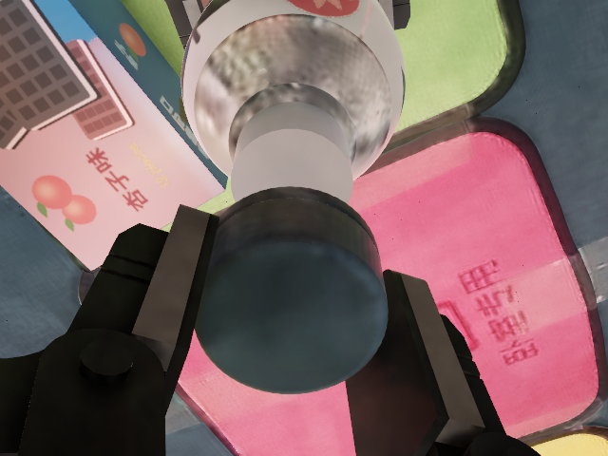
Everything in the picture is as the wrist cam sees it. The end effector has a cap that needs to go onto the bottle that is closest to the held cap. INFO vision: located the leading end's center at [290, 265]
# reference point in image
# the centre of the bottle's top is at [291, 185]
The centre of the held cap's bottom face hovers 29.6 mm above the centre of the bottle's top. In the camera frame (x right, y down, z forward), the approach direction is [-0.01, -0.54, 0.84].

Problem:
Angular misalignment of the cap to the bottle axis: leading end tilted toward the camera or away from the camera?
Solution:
Away

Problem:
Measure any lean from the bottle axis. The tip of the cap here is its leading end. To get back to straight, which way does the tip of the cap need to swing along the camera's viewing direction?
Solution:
Toward the camera

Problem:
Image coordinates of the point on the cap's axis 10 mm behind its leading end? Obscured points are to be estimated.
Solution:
[290, 297]

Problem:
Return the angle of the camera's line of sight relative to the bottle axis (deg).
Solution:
29 degrees

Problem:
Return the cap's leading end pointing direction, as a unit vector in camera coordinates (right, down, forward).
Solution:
[-0.02, -0.48, 0.87]

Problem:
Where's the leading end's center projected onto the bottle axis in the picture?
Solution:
[290, 265]

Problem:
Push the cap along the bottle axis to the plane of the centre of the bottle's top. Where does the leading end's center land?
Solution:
[291, 185]
